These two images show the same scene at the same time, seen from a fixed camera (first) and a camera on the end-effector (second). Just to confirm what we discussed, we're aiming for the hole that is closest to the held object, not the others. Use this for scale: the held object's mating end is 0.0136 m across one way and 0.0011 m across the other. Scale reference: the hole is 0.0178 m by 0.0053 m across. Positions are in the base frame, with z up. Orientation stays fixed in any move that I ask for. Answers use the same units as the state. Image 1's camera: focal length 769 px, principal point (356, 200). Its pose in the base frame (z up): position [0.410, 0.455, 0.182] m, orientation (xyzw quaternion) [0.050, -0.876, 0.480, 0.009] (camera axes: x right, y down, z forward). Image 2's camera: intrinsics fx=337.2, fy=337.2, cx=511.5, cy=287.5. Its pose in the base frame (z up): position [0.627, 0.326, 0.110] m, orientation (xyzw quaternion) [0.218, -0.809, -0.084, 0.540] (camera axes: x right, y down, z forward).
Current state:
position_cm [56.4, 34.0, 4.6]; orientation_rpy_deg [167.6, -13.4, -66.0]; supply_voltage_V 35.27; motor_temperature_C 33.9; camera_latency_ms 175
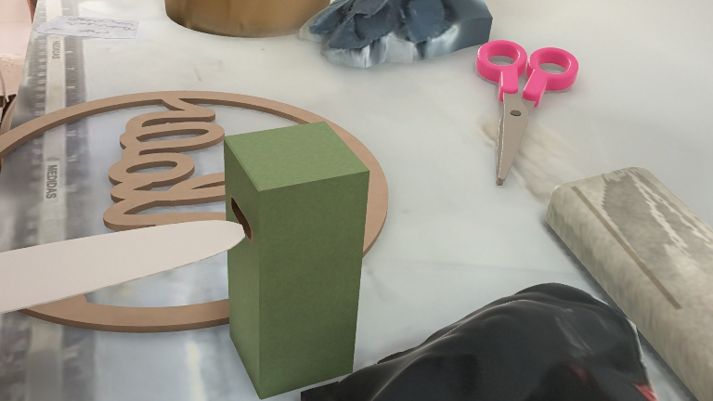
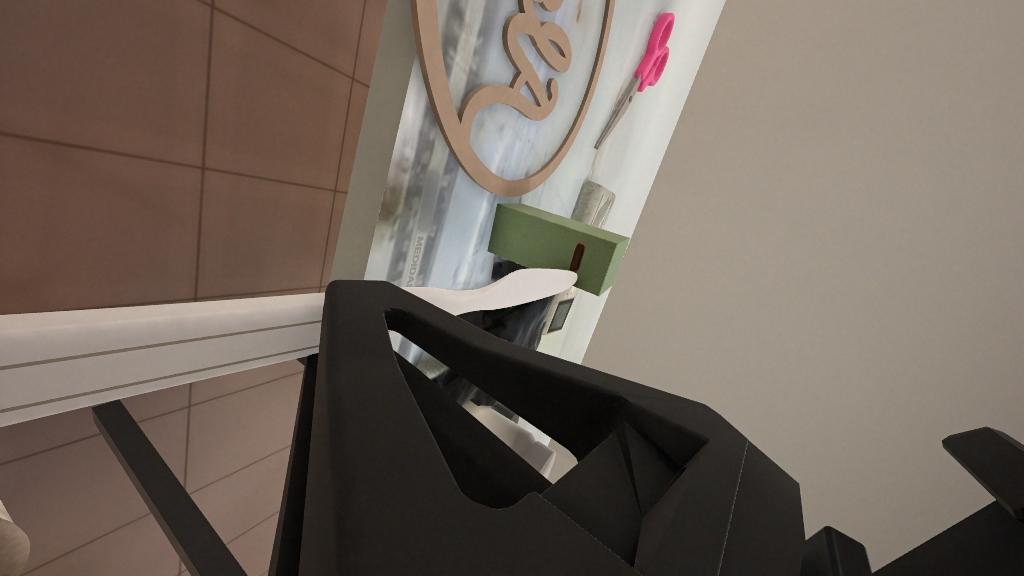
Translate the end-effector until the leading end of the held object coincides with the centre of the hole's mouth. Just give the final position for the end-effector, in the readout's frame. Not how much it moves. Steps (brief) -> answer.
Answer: Now at [56.4, 34.0, 4.6]
Move by [0.3, -1.1, -0.4]
x: 56.4 + 0.3 = 56.7
y: 34.0 - 1.1 = 32.9
z: 4.6 - 0.4 = 4.2
=> [56.7, 32.9, 4.2]
